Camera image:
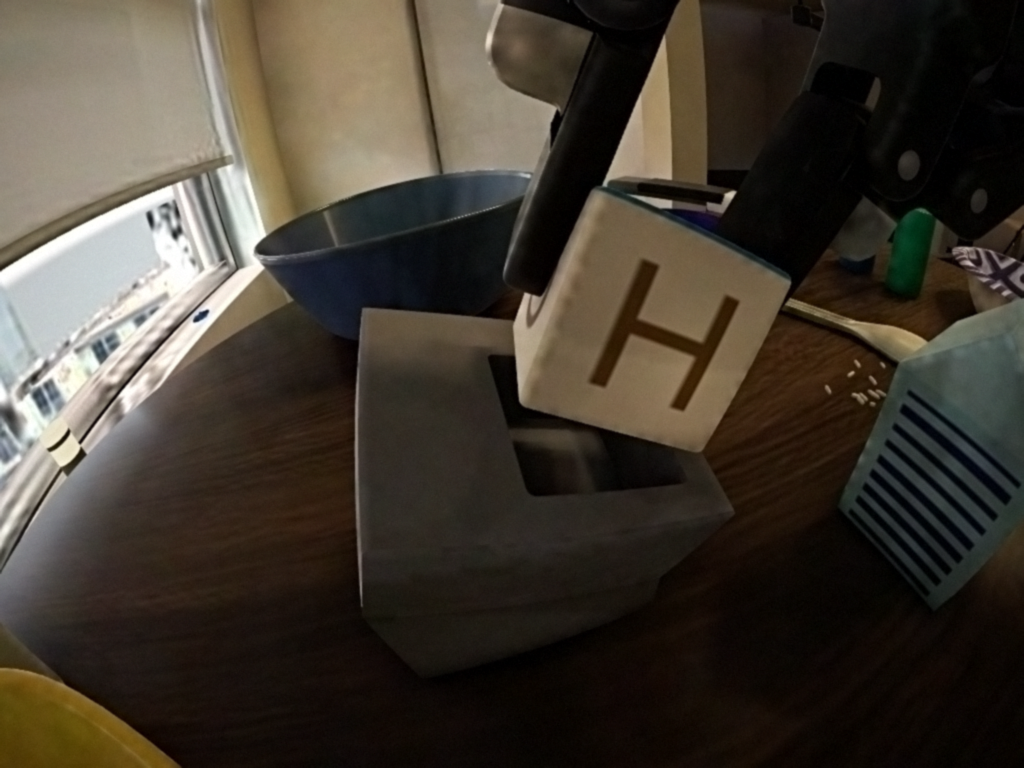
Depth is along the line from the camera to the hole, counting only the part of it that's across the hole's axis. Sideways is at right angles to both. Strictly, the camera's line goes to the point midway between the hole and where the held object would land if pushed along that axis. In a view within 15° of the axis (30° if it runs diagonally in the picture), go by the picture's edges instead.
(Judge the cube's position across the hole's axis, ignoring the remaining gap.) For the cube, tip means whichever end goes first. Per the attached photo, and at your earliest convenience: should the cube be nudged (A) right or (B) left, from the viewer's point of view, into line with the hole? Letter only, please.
A

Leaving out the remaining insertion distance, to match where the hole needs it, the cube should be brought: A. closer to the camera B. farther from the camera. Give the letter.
B

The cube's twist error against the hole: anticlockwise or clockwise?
The twist error is clockwise.

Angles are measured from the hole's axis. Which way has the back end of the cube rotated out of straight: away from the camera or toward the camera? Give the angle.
Away from the camera, 13.3°

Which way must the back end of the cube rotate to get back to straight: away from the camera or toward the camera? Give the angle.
Toward the camera, 13.3°

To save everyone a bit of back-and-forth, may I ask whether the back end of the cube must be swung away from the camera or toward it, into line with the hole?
Toward
